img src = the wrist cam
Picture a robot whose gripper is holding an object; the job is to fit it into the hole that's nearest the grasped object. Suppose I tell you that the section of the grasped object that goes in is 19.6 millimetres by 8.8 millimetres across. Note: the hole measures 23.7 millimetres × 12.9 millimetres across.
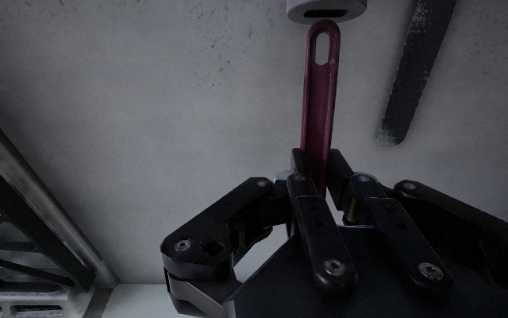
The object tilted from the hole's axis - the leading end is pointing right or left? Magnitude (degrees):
right, 1 degree
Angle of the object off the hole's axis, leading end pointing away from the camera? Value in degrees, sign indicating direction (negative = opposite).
1
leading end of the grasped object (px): [324, 19]
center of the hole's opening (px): [325, 13]
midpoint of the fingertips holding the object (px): [312, 162]
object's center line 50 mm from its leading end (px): [318, 109]
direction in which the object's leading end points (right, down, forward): [0.02, -0.98, -0.19]
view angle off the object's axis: 73 degrees
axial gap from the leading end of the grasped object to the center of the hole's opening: 2.3 mm
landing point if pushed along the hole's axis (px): [324, 14]
